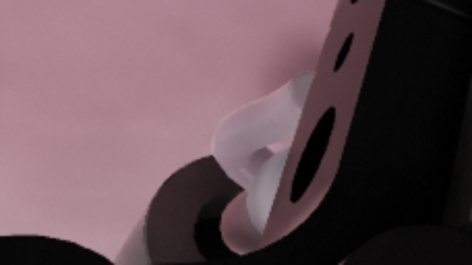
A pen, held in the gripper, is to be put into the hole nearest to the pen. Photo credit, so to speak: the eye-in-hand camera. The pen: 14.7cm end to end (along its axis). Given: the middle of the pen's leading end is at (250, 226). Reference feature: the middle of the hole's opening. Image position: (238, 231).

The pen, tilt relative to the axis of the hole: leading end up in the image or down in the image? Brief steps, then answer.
Leading end at (250, 226)
10 mm back along its center line: (267, 213)
If it were straight, that would be at (271, 199)
The difference has a component of 13.0 px down in the image
At about 5.73 px/mm, that's 13.0 / 5.73 = 2.3 mm
Its tail end leans asin(2.3 / 10) = 13° that way, so its leading end points up in the image
=> up
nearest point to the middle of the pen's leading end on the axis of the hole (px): (245, 223)
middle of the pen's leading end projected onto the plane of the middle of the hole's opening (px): (244, 234)
